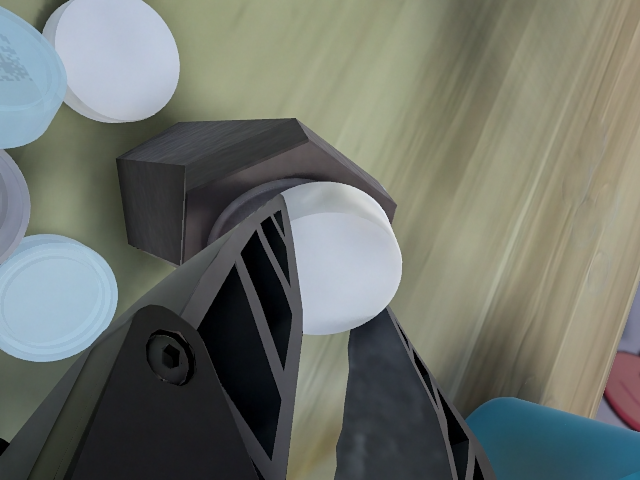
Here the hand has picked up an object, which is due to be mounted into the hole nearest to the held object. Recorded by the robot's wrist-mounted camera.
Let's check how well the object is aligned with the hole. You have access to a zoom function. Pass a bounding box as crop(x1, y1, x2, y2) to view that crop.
crop(170, 50, 520, 400)
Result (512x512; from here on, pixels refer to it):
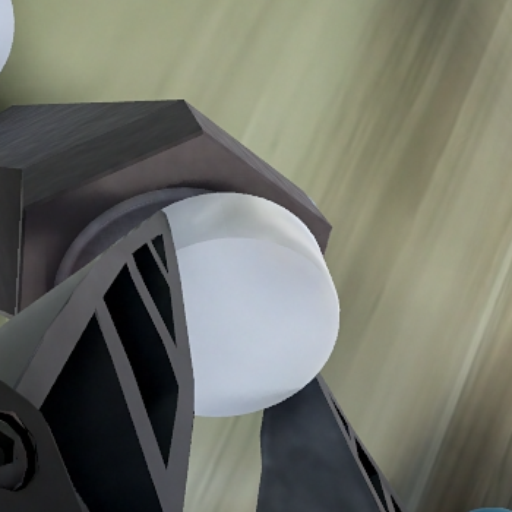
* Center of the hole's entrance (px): (174, 297)
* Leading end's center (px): (219, 286)
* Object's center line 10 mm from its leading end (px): (226, 326)
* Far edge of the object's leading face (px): (247, 362)
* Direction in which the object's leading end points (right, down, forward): [-0.10, -0.56, 0.82]
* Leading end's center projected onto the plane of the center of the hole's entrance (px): (212, 271)

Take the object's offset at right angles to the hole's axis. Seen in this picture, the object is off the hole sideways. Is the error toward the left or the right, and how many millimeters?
Toward the right, 7.1 mm

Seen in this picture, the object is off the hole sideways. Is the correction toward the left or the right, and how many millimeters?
Toward the left, 7.1 mm

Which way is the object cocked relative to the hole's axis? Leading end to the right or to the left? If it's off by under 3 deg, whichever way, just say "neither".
Right

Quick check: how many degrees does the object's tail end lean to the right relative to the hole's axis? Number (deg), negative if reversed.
-8

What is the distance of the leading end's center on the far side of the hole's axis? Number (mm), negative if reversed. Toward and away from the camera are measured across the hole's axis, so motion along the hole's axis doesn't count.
-2.0
